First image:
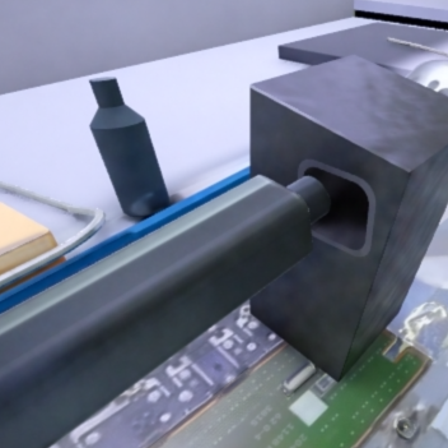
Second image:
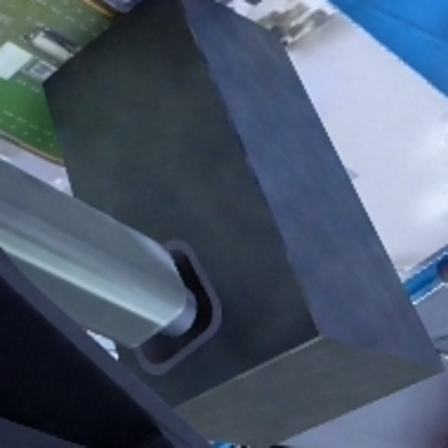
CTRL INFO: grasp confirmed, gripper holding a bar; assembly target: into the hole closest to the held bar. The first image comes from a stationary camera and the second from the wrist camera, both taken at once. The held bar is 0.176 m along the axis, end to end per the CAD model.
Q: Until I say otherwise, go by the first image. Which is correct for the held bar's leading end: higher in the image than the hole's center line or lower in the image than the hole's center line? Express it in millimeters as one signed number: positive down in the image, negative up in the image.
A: -5.0
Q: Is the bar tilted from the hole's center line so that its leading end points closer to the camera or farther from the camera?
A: Closer
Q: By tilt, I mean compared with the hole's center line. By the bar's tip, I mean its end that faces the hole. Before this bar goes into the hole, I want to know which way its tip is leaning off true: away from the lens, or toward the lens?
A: Toward the lens
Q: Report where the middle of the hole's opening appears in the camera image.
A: (333, 209)
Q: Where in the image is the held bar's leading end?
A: (315, 195)
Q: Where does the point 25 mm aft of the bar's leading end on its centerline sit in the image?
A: (226, 252)
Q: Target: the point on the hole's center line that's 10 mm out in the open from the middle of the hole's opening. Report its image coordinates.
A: (306, 228)
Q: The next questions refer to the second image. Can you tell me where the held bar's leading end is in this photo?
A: (176, 311)
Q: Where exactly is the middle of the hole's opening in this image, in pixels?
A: (165, 306)
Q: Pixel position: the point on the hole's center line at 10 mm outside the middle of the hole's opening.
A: (131, 297)
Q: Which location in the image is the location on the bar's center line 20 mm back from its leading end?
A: (107, 277)
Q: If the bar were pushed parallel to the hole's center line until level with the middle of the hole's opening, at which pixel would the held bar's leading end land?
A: (185, 313)
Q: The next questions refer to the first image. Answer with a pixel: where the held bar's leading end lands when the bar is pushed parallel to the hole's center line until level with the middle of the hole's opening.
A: (323, 190)
